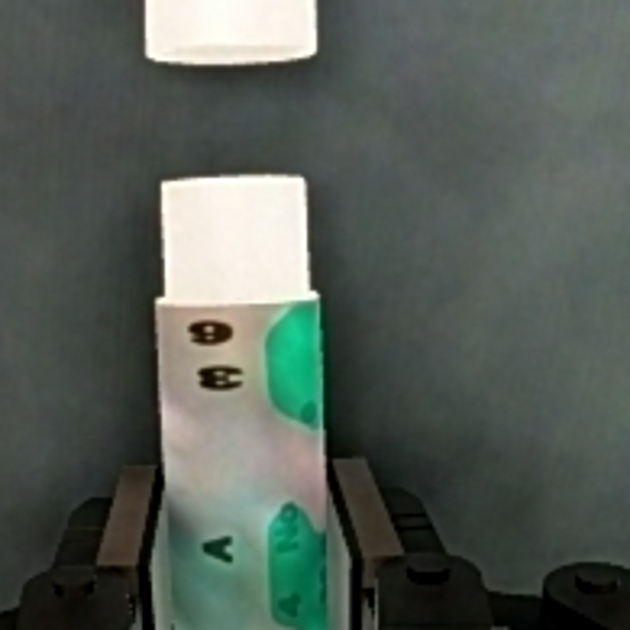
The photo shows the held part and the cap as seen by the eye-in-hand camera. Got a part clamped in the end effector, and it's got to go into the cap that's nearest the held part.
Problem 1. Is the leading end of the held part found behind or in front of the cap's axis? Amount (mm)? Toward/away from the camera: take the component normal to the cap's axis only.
Hard to tell from this view: somewhere between 11.0 mm in front and 5.0 mm behind. A closer look or another angle would help.

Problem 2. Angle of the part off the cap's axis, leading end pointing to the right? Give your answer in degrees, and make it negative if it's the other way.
-1

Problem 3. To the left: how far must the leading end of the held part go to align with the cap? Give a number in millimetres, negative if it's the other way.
-0.2

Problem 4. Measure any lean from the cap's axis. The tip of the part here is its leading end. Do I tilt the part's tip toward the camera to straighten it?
Yes.
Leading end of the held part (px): [233, 181]
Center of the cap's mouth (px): [231, 54]
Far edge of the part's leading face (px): [233, 185]
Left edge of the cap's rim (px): [157, 56]
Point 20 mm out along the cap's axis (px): [234, 197]
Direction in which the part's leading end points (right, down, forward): [-0.04, -1.00, -0.04]
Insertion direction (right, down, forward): [-0.02, -0.99, -0.10]
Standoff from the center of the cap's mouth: 17.7 mm
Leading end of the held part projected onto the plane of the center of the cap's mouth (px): [230, 56]
